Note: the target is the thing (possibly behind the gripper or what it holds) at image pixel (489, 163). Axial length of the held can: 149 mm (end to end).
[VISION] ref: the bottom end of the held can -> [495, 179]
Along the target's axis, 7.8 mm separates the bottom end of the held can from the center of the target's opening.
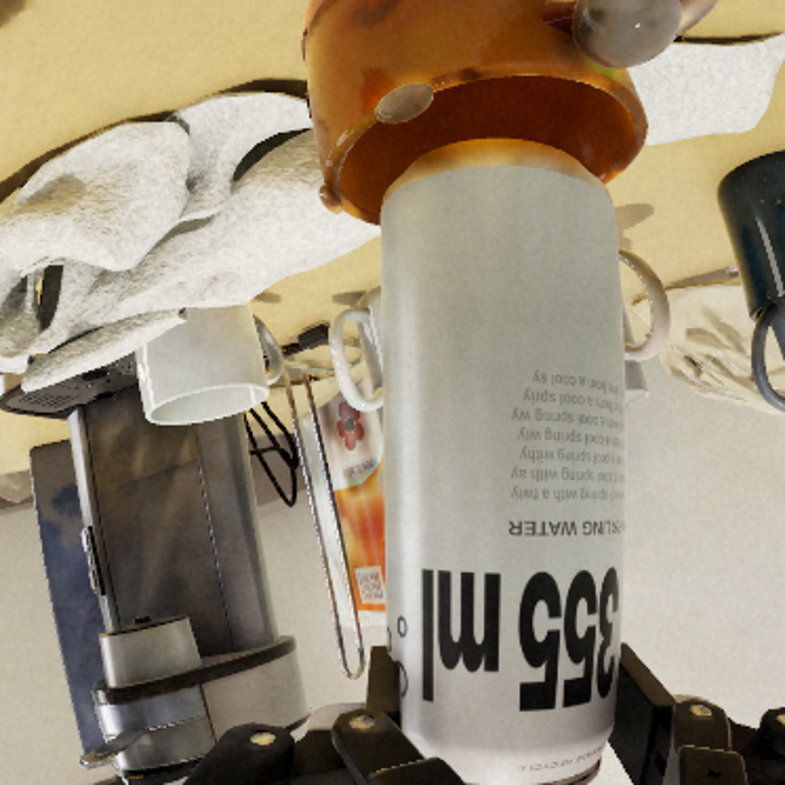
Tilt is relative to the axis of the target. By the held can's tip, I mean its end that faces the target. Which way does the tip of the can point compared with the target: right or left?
Right

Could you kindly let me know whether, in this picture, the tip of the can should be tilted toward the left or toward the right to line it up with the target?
The tip should be tilted toward the left.

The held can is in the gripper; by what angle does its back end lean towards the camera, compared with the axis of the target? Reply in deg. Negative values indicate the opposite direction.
0

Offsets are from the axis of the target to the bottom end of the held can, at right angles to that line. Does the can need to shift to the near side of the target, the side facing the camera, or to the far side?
far

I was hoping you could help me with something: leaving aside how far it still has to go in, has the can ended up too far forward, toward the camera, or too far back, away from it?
forward

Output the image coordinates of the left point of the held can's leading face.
[404, 187]

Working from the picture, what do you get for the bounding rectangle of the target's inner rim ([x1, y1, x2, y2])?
[339, 76, 634, 227]

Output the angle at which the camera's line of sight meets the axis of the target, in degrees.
61°

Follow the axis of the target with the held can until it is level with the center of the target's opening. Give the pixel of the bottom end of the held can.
[488, 155]
